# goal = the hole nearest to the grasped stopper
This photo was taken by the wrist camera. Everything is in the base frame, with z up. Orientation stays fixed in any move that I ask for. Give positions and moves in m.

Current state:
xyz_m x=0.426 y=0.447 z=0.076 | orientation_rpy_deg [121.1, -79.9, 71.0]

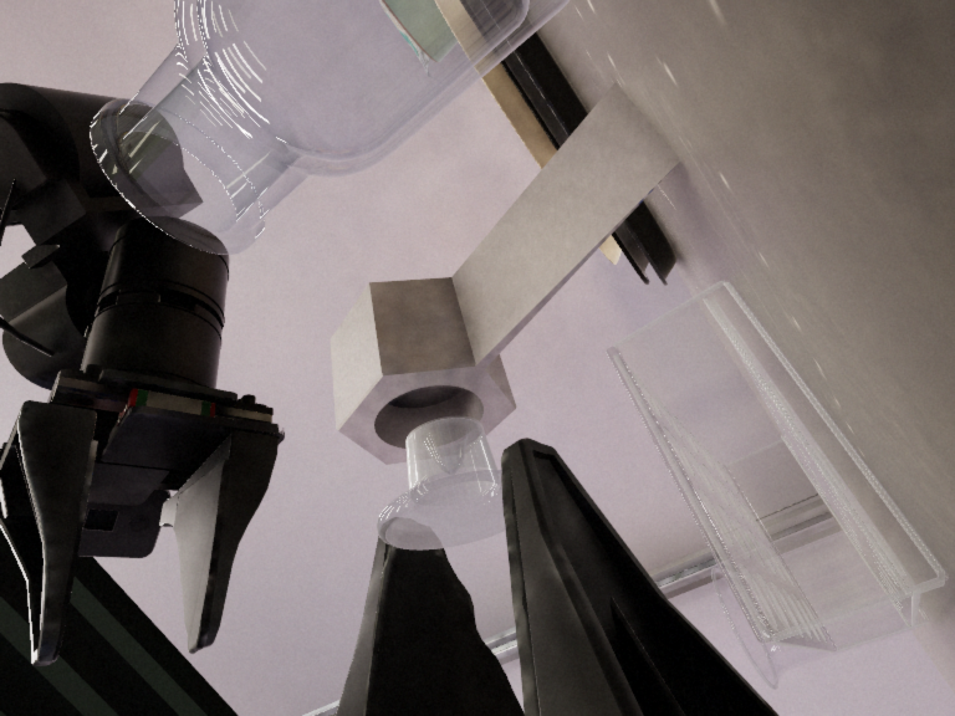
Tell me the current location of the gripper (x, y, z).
x=0.426 y=0.447 z=0.076
